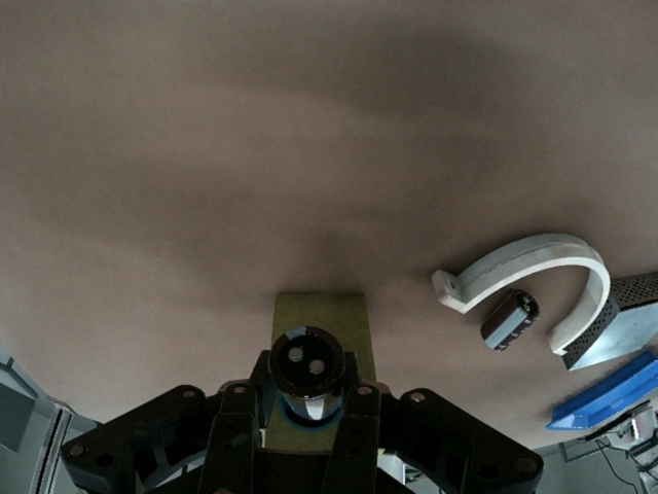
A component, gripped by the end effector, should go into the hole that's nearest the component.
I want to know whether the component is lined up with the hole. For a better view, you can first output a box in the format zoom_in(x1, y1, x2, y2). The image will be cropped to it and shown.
zoom_in(230, 240, 430, 440)
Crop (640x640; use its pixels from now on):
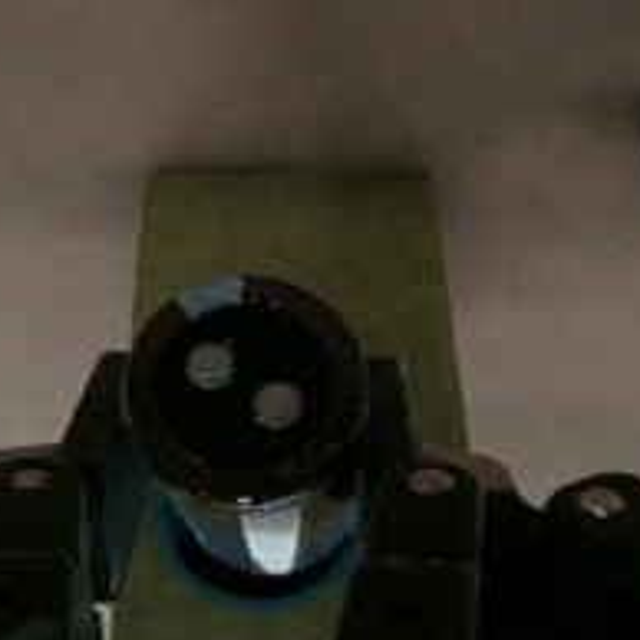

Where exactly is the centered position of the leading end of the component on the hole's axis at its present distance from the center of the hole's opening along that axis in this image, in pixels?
(259, 505)

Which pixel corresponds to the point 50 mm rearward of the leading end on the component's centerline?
(249, 408)

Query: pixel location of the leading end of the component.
(270, 491)

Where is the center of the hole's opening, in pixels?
(259, 512)

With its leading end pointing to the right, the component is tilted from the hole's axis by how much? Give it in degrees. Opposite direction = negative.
2

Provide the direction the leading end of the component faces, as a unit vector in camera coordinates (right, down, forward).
[0.01, 0.62, 0.79]

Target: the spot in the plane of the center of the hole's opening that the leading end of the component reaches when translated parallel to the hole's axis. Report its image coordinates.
(270, 497)

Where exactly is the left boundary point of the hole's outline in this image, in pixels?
(164, 519)

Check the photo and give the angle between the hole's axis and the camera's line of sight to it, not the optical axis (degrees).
22°

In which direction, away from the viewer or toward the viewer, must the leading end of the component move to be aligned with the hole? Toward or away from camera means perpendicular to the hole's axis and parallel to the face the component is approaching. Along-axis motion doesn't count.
Toward

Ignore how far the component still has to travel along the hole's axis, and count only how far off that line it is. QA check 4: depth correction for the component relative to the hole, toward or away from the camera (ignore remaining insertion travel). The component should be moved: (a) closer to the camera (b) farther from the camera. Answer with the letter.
a

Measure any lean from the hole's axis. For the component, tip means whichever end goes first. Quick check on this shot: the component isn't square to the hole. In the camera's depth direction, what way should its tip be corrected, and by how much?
Toward the camera, 10°

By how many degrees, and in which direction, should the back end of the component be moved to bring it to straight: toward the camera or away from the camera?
10°, away from the camera

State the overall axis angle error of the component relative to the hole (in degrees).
10°
